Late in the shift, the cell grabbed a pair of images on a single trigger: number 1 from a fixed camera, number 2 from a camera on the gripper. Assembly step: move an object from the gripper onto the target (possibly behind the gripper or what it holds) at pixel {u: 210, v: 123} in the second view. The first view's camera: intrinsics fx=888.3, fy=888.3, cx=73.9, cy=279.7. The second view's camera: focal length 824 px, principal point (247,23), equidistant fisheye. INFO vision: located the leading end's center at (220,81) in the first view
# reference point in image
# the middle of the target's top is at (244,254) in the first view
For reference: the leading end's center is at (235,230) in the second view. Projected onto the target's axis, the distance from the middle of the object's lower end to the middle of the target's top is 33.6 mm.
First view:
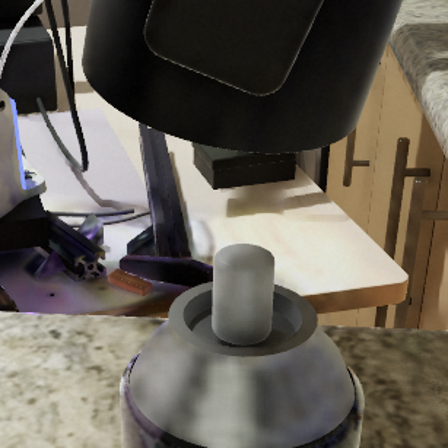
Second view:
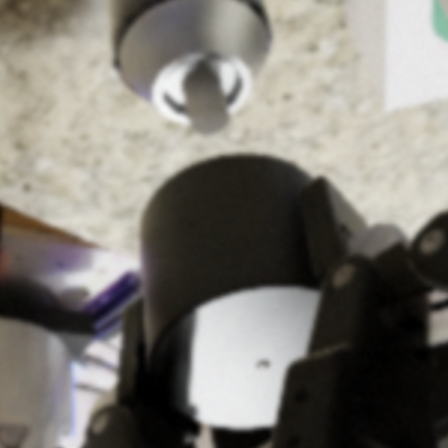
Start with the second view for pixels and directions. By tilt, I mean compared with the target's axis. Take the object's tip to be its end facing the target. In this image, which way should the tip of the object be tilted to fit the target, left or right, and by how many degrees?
Left, 2 degrees
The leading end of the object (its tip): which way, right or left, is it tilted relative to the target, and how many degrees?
Right, 2°
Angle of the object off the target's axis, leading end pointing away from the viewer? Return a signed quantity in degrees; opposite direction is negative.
14
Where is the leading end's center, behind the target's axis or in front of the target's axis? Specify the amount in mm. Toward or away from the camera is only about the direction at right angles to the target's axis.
behind, 6.8 mm
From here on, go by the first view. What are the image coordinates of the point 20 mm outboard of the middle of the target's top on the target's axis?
(248,159)
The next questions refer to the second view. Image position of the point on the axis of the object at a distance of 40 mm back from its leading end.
(257,342)
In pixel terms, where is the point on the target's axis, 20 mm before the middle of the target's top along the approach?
(223,176)
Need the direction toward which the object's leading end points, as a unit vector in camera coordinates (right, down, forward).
[-0.14, -0.44, 0.89]
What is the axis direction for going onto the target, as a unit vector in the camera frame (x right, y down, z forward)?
[-0.20, -0.63, 0.75]
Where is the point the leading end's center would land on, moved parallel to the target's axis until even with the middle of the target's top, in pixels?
(214,138)
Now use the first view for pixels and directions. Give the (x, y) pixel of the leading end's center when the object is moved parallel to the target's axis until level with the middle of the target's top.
(216,244)
